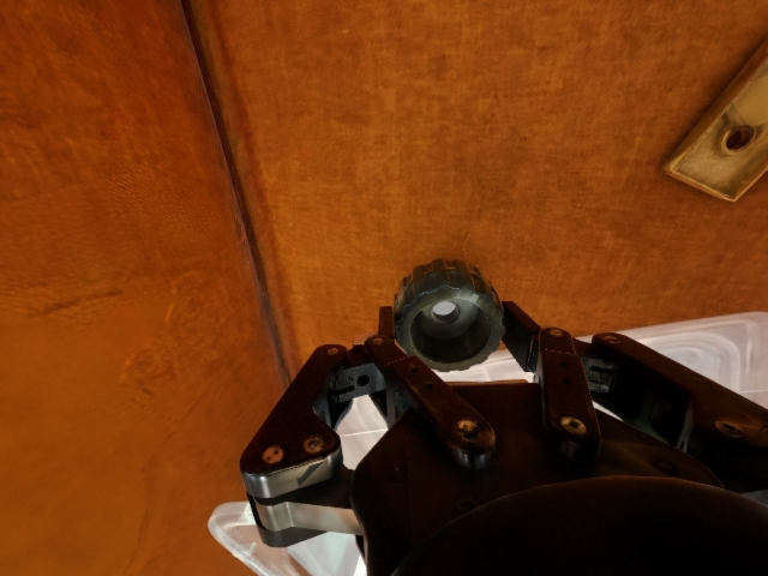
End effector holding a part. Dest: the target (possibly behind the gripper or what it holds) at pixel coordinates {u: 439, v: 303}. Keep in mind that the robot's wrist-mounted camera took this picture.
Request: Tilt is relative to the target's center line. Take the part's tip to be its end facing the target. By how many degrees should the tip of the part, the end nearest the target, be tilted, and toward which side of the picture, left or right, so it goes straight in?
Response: 4° to the right
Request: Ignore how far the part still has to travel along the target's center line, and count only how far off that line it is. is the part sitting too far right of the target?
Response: yes
